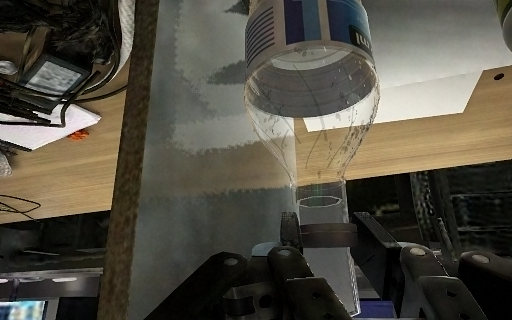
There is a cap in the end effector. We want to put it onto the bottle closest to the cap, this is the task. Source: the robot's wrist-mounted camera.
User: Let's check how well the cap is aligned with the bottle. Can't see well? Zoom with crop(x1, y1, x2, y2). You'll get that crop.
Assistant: crop(280, 180, 380, 280)
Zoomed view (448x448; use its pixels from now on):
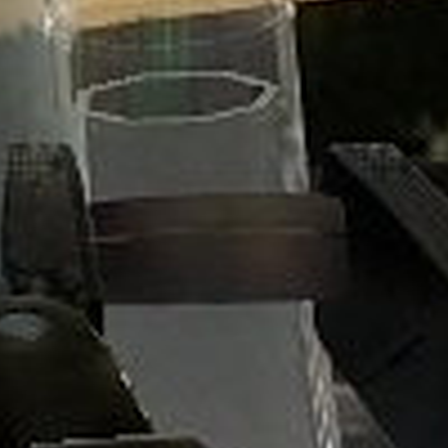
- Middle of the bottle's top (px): (173, 99)
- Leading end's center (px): (207, 203)
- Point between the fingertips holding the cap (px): (192, 227)
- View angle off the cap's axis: 86°
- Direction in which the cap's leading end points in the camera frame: [-0.02, -0.97, 0.25]

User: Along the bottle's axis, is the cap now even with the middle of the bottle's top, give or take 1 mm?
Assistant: No
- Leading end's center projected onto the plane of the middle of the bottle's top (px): (198, 106)
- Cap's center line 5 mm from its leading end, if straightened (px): (211, 254)

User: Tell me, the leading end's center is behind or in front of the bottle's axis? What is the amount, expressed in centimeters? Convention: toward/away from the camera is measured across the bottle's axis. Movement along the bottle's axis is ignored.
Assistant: Behind, 0.4 cm

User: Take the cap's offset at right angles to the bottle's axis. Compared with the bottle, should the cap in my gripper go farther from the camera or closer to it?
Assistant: It should go closer to the camera.

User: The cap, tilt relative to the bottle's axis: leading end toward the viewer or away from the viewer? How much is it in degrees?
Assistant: Toward, 6°

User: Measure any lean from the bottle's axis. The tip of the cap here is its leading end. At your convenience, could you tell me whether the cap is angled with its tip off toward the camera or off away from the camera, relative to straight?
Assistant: Toward
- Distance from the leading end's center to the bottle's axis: 0.5 cm
